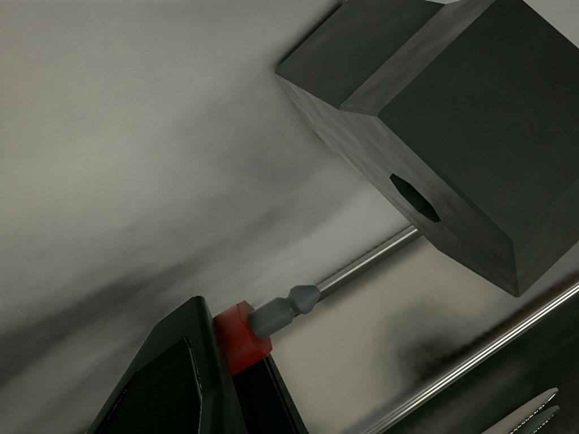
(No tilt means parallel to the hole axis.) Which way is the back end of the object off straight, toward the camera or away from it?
Away from the camera, by 6°.

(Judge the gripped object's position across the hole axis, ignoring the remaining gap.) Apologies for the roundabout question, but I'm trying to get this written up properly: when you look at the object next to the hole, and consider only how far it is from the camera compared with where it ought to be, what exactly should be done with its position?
Move it closer to the camera

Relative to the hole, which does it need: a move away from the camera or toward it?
toward

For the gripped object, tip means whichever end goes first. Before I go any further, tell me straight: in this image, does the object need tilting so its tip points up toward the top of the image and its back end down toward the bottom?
Yes

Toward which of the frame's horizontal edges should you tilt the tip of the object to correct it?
Toward the top edge

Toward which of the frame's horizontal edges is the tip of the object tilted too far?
Toward the bottom edge
